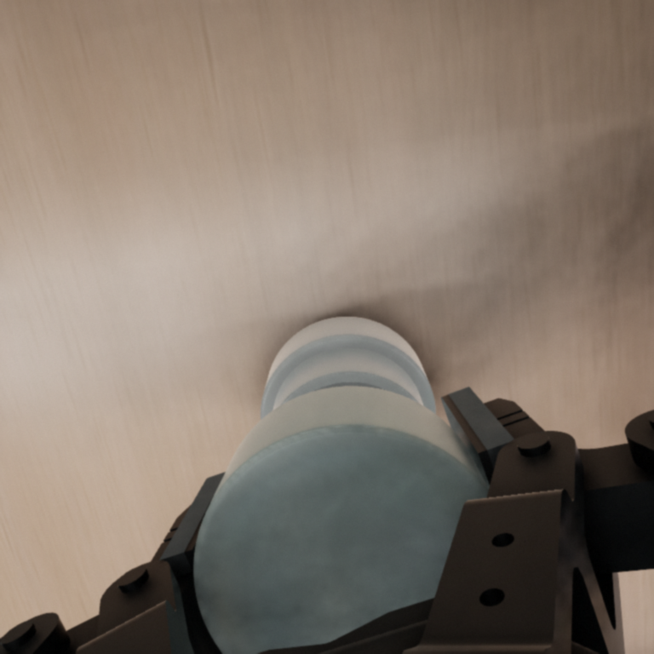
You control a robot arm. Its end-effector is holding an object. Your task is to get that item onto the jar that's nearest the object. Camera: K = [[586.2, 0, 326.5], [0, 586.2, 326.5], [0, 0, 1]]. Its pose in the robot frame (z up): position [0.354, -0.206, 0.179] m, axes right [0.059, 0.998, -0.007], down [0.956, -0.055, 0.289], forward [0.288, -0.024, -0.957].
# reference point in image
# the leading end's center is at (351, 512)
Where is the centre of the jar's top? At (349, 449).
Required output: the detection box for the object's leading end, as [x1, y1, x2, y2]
[221, 385, 484, 629]
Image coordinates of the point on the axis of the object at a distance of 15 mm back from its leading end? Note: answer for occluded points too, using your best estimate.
(352, 553)
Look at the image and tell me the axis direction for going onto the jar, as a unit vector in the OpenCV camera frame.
[0.01, -0.29, 0.96]
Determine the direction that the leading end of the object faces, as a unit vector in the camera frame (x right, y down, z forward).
[0.03, -0.18, 0.98]
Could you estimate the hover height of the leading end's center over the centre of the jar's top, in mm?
35.0
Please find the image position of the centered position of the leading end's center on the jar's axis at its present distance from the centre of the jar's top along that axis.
(355, 533)
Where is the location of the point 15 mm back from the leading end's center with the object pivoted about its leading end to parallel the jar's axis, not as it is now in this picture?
(354, 562)
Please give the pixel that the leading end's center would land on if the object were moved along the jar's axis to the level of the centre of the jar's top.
(347, 432)
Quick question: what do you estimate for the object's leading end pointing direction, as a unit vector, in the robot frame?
[0.12, 0.02, -0.99]
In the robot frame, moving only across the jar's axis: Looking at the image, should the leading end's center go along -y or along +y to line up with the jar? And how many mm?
0.5 mm +y
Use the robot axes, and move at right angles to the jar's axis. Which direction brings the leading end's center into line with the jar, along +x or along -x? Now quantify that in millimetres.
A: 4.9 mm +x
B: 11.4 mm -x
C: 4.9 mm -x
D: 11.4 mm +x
A
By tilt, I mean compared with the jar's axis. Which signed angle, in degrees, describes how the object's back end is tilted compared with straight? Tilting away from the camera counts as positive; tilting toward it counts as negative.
-7°
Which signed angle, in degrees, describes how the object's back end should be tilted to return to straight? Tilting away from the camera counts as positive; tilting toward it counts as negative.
+7°
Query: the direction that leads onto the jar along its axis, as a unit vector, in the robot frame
[0.00, 0.00, -1.00]
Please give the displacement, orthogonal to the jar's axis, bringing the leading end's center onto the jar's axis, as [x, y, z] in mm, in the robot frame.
[4.9, 0.5, 0.0]
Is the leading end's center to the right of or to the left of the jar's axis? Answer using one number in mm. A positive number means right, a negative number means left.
-0.4
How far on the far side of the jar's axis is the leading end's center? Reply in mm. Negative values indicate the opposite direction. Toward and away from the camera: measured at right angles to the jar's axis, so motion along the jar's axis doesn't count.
-4.9
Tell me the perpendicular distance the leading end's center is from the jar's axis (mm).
4.9
